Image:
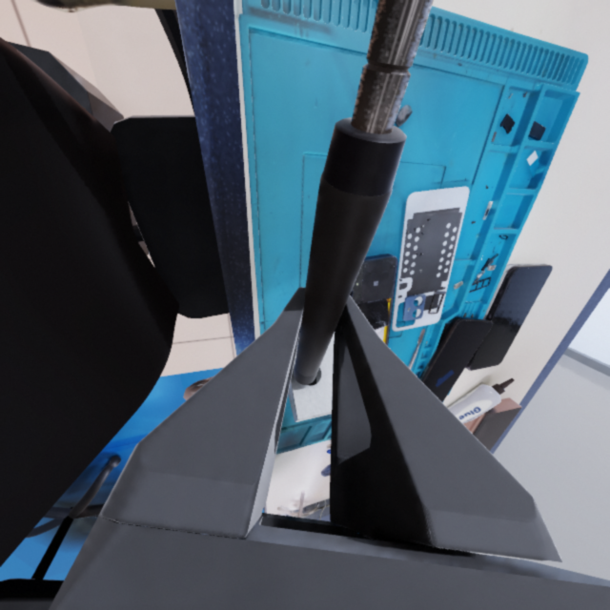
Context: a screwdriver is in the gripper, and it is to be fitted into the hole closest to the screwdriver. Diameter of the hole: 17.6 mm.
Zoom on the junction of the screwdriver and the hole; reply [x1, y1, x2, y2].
[260, 320, 360, 420]
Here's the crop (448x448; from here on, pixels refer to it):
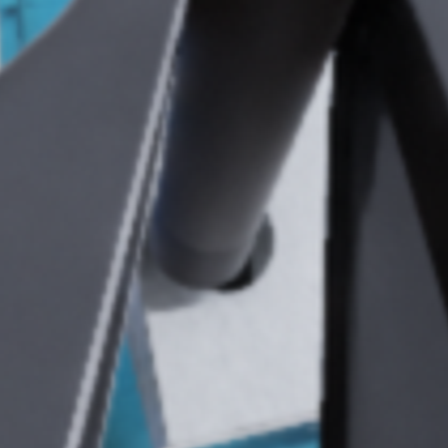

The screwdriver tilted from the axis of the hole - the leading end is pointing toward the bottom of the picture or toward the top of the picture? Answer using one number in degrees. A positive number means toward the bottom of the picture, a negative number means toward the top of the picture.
+7.0

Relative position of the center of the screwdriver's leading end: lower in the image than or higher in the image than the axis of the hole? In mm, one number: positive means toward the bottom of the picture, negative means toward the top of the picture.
+1.2

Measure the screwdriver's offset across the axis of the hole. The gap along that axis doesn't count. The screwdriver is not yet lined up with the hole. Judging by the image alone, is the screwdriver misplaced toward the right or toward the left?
Toward the left

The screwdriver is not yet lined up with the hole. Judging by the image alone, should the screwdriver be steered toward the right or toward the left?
Toward the right
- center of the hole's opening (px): x=223, y=238
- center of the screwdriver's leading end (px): x=199, y=241
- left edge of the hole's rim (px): x=171, y=237
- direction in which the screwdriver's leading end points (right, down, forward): [-0.09, 0.60, 0.79]

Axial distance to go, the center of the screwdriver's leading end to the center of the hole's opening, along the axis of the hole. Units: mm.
Unclear when looking along the axis: about 0 to 17 mm. A look from the side would settle it.
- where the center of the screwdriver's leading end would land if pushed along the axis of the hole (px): x=198, y=244
